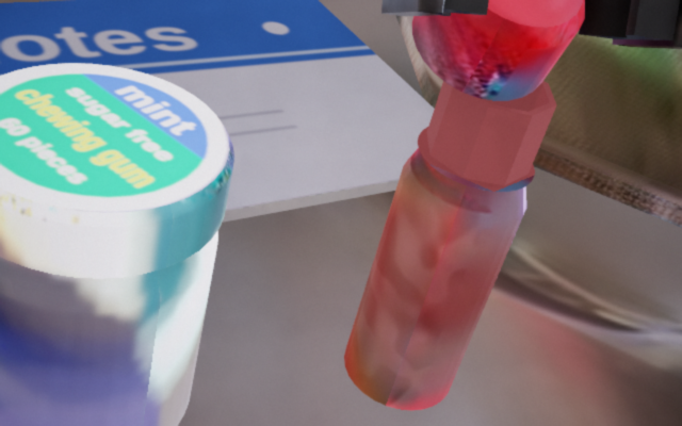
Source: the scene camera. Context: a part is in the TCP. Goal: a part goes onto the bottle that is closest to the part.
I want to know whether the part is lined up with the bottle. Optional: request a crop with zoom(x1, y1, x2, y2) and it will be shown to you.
zoom(310, 0, 580, 270)
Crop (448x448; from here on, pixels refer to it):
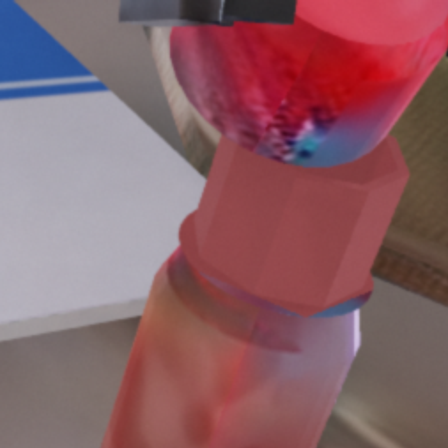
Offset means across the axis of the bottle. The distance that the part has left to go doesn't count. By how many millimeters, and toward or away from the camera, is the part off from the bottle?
3.4 mm toward the camera.
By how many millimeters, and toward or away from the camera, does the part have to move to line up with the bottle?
3.4 mm away from the camera.
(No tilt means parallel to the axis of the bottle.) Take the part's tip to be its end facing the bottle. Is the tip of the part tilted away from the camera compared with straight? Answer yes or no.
yes
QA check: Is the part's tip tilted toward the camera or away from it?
The tip is tilted 20° away from the camera.
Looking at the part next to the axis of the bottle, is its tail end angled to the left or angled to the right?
right
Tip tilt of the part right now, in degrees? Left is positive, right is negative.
+9°
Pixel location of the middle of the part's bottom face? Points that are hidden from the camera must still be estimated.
x=282, y=72
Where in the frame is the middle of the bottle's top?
x=319, y=139
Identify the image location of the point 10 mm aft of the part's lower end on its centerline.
x=315, y=15
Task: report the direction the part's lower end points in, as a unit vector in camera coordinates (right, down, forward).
[-0.25, 0.50, 0.83]
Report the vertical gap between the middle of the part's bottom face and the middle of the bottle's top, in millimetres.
8.5
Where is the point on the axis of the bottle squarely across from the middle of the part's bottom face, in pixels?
x=341, y=79
